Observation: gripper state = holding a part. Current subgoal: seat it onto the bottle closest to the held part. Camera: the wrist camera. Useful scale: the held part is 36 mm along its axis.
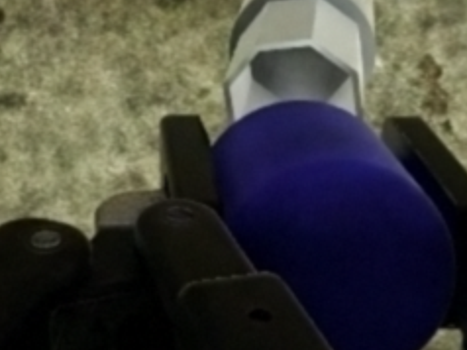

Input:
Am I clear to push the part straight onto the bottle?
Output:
No. Swing the part's tail end 13° left and 7° away from the camera, pivoting on its leading end. Shift the part 2.9 mm left and 3.6 mm toward the camera. Then slide it straight on.
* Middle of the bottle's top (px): (291, 104)
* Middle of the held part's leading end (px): (295, 196)
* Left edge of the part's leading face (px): (195, 189)
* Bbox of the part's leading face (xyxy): [195, 100, 395, 287]
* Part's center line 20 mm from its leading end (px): (319, 245)
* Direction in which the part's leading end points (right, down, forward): [0.01, -0.25, 0.97]
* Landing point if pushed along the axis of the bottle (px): (303, 122)
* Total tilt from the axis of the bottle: 15°
